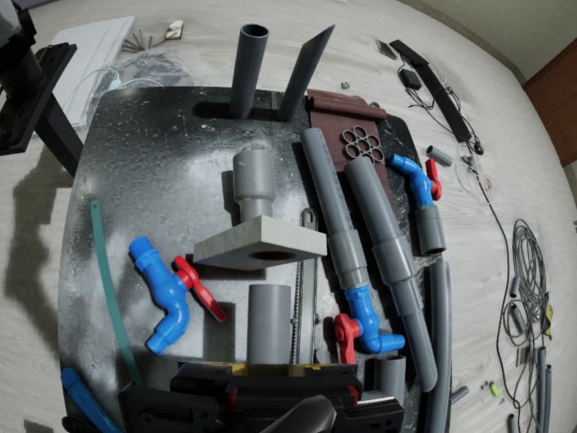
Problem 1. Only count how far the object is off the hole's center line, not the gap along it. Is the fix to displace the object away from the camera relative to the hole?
Yes
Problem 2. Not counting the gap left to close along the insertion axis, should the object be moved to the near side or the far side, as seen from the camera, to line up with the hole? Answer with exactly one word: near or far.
far
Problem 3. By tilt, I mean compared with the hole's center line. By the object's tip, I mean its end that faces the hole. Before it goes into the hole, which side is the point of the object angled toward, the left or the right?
It's angled toward the right.
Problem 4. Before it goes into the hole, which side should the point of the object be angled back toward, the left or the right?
It should be angled back toward the left.
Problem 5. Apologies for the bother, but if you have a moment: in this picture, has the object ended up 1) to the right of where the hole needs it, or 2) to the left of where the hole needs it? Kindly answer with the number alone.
2
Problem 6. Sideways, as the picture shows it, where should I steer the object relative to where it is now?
Further right
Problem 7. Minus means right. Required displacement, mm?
-1.5 mm
